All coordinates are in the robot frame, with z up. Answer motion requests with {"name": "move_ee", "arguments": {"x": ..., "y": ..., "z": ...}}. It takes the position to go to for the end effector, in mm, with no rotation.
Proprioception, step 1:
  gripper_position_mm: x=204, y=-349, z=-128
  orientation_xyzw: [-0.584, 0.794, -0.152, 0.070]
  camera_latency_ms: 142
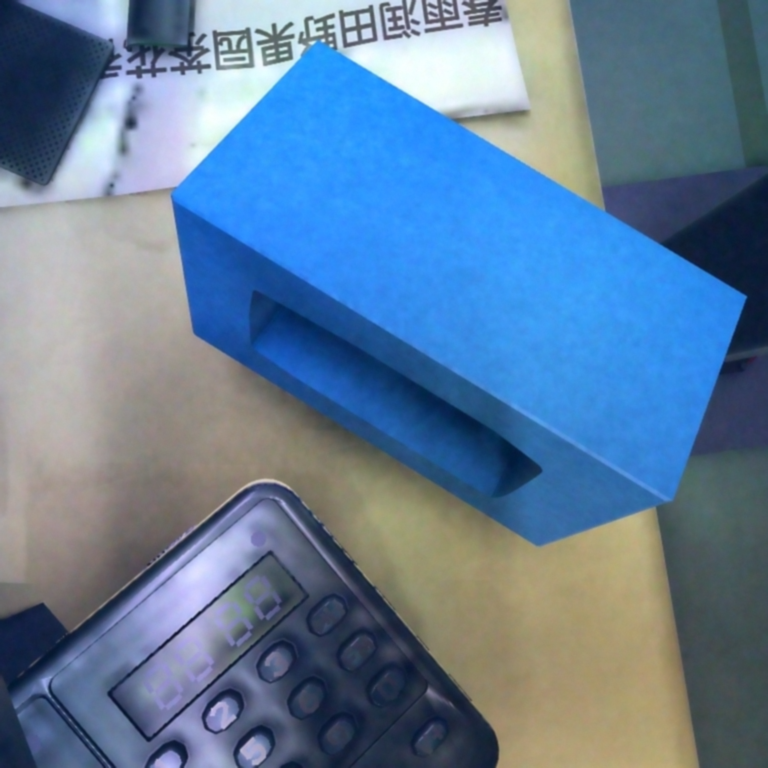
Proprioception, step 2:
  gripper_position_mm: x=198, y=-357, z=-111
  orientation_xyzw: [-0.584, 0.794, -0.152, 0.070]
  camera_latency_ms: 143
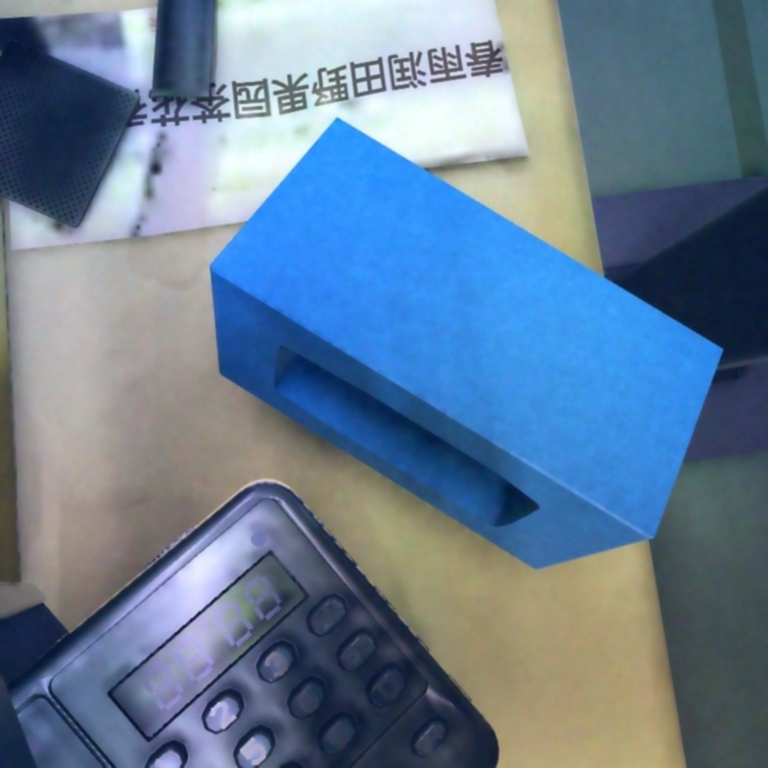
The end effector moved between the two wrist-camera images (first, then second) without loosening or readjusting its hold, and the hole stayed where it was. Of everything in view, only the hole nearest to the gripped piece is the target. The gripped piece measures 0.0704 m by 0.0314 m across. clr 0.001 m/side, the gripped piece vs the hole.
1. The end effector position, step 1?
x=204, y=-349, z=-128
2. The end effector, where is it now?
x=198, y=-357, z=-111
